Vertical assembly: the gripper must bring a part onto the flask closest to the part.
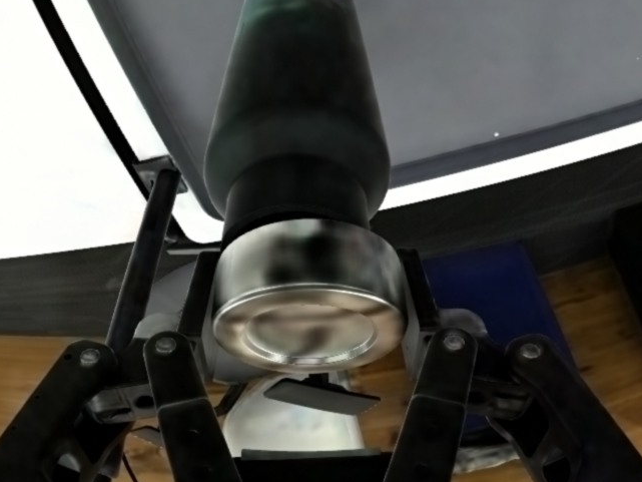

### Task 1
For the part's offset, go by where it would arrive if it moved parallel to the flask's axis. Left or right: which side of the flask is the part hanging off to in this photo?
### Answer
right
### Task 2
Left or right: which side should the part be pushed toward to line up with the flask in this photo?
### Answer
left
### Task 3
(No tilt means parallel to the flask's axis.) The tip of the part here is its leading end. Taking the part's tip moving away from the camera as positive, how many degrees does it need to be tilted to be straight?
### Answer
3°
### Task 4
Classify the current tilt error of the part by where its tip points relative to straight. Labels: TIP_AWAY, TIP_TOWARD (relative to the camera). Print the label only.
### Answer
TIP_TOWARD
